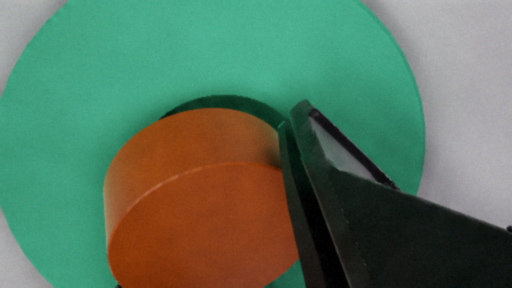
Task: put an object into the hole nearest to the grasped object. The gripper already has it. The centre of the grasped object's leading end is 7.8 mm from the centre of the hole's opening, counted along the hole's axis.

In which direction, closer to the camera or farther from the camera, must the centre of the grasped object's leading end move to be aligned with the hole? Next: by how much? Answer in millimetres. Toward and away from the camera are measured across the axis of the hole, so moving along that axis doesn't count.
4 mm farther
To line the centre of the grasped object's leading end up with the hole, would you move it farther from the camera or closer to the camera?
farther
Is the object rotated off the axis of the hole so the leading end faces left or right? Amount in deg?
6.7° left
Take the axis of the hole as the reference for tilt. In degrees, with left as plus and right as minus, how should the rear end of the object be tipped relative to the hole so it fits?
+6.7°
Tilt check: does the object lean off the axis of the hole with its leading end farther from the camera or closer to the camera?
closer
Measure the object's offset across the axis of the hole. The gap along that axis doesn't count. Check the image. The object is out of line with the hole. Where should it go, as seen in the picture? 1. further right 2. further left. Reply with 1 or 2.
1
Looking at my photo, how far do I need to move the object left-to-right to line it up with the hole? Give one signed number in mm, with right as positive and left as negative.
+4 mm
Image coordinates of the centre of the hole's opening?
[222, 179]
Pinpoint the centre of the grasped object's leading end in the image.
[201, 184]
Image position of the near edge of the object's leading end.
[192, 108]
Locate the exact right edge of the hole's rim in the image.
[309, 167]
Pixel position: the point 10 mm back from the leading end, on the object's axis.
[211, 222]
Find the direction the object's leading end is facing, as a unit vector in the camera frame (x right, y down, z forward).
[-0.27, -0.61, 0.74]
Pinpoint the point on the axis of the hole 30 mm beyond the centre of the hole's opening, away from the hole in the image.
[238, 267]
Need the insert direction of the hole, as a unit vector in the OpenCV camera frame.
[-0.14, -0.39, 0.91]
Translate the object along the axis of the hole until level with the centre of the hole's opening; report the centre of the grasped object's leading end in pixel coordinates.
[199, 167]
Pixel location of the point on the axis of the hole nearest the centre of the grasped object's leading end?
[225, 197]
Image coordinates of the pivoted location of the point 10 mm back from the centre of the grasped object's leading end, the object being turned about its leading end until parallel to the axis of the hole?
[203, 211]
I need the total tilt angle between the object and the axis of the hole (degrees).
17.8
